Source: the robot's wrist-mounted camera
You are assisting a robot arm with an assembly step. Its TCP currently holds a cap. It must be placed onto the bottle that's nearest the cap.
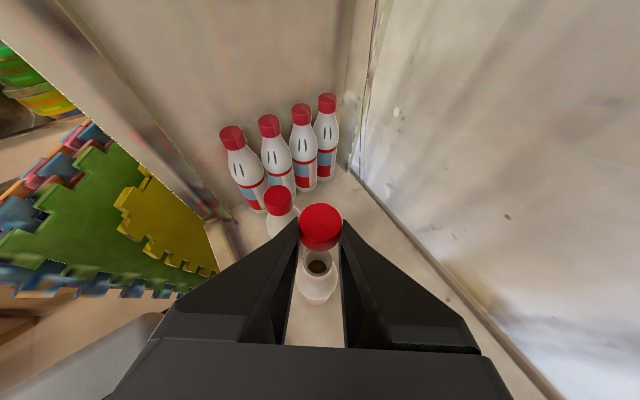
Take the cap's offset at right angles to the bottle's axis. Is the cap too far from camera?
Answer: Yes
